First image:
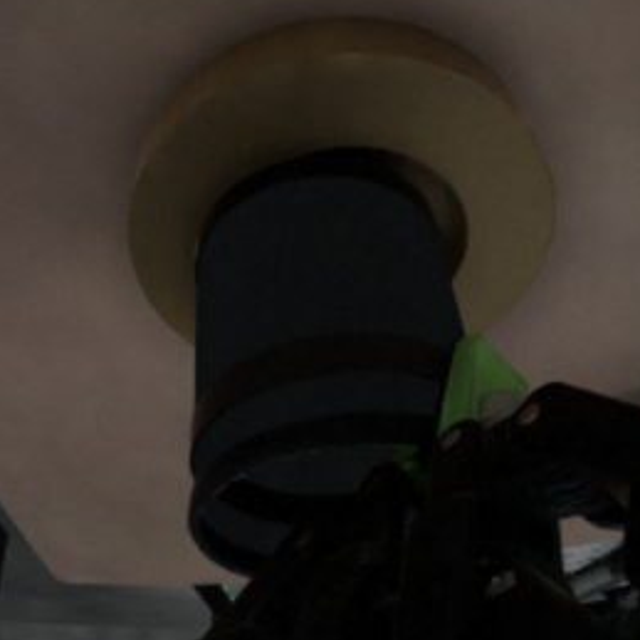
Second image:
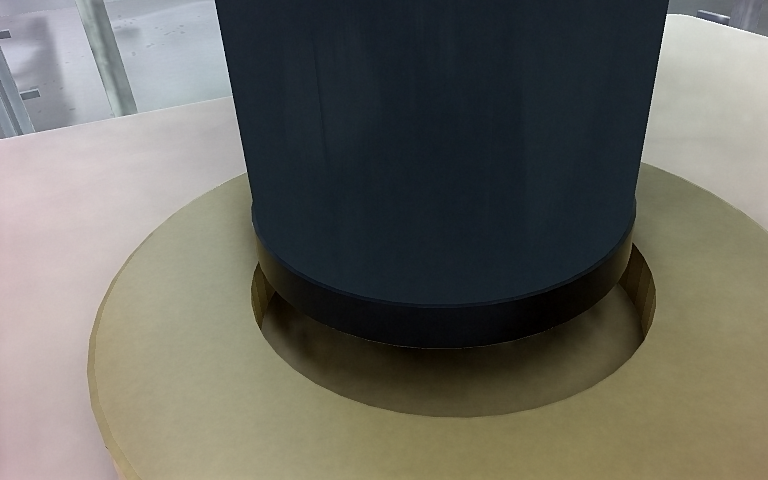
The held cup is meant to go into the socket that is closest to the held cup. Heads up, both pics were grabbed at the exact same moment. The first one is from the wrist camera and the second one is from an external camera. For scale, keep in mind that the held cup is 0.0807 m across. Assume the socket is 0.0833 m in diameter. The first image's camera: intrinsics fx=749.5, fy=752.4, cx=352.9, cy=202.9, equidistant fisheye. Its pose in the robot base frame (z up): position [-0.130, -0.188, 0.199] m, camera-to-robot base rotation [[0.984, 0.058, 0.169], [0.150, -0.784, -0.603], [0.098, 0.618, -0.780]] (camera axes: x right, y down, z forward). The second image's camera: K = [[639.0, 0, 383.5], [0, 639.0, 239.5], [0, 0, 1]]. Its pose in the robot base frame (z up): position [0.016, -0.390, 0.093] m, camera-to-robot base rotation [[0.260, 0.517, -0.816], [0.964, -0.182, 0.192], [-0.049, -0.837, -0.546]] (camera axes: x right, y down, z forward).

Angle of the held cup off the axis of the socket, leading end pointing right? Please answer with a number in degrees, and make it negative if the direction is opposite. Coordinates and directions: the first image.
-1
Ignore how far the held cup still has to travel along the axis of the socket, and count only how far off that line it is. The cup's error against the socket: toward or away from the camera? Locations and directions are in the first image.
Toward
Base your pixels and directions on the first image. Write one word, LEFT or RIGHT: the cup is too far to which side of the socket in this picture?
LEFT
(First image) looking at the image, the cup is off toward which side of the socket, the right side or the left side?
the left side
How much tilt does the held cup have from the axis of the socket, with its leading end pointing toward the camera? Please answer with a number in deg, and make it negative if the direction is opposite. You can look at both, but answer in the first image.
1
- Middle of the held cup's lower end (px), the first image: [318, 254]
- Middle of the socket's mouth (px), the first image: [346, 250]
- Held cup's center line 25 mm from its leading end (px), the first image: [325, 310]
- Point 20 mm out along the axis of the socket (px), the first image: [352, 293]
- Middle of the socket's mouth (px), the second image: [447, 265]
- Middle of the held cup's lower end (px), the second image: [439, 224]
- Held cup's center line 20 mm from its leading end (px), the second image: [438, 143]
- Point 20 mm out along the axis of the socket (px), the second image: [447, 183]
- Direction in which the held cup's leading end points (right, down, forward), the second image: [0.06, 0.82, 0.57]
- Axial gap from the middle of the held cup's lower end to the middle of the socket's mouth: 4.2 mm
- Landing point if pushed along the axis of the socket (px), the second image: [439, 240]
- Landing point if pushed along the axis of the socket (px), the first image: [317, 245]
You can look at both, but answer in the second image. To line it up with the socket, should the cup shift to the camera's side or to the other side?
the camera's side
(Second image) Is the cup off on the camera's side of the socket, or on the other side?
the other side
